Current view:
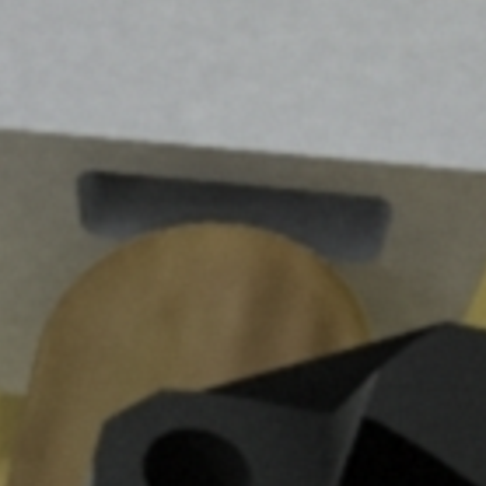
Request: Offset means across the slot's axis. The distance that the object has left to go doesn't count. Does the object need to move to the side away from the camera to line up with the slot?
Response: Yes

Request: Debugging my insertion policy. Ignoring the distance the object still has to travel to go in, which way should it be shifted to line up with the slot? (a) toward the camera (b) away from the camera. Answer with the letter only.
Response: b

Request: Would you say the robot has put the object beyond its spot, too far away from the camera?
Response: No

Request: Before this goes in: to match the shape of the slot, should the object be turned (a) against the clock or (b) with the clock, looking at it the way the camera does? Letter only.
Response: b

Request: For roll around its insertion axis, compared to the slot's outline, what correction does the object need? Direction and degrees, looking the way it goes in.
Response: Clockwise 2°
